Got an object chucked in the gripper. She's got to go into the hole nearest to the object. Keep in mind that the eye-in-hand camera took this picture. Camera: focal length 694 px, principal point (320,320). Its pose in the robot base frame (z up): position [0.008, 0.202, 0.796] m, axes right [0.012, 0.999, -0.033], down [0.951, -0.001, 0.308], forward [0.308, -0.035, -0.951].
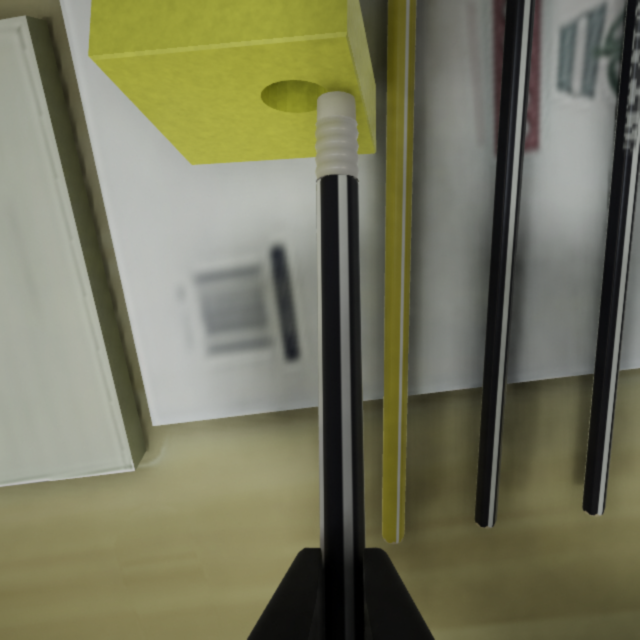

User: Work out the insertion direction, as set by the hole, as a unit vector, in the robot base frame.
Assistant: [-0.89, 0.00, -0.45]

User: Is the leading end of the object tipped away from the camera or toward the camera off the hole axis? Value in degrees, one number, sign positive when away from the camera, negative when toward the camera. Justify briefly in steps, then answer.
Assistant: If it were straight, the object would be seen about 63° from end-on
It's seen about 64° from end-on
Its back end leans 64 - 63 = 1° away from the camera, so its leading end points toward the camera
So: -1

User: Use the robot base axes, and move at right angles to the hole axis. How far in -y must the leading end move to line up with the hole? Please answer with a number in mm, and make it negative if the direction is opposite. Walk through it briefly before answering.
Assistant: Move right ≈ -7.0 mm, along [0.02, 1.00, -0.04]
Move away from the camera ≈ 0.8 mm, along [0.45, -0.04, -0.89]
y: -7.0 × 1.0 + 0.8 × -0.04 = -7.0 mm
So: +7.0

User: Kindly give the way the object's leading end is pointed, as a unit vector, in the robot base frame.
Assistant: [-0.89, -0.02, -0.45]

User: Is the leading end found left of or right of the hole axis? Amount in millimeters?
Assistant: Right, 7.0 mm

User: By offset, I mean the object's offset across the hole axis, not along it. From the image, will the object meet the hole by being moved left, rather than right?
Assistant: Yes

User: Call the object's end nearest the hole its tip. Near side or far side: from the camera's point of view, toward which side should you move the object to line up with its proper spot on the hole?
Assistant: Far side

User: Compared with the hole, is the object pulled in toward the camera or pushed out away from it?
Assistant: Pulled in

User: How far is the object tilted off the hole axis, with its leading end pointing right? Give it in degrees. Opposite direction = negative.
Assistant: -1

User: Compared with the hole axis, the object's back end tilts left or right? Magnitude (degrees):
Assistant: Right, 1°
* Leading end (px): (336,97)
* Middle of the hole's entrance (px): (295,97)
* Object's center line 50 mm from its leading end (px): (340,388)
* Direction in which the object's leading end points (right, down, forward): [-0.01, -0.99, 0.15]
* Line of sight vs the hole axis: 63°
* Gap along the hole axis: 0.3 mm
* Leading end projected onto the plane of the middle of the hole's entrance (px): (336,95)
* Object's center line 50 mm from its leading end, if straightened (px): (335,387)
